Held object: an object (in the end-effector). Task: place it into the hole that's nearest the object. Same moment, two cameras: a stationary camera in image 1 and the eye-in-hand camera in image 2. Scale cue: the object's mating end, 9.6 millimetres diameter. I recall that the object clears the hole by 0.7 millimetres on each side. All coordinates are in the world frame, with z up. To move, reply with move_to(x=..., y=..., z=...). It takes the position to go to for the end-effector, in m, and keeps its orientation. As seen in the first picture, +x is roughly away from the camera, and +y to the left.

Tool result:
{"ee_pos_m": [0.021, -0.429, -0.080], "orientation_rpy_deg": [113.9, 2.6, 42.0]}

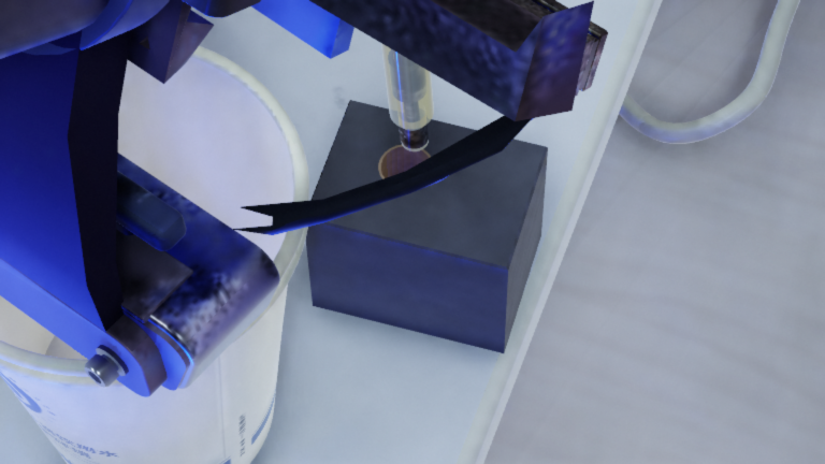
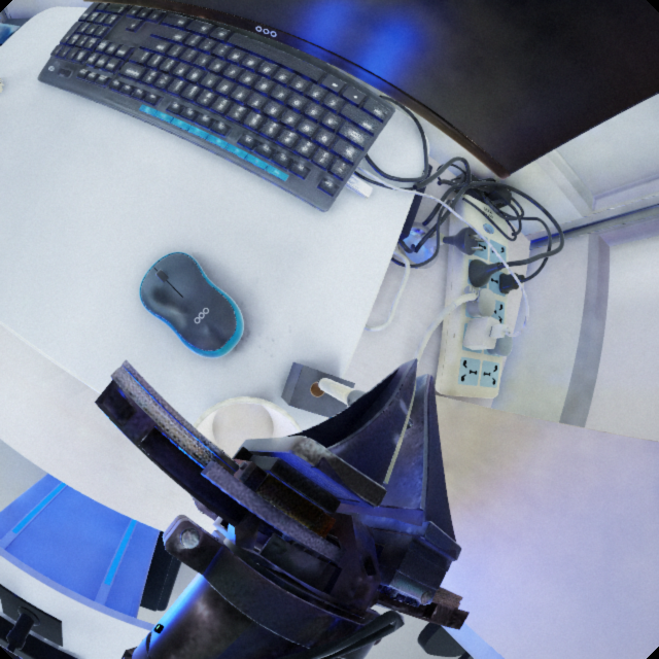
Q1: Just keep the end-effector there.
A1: move_to(x=0.021, y=-0.429, z=-0.080)
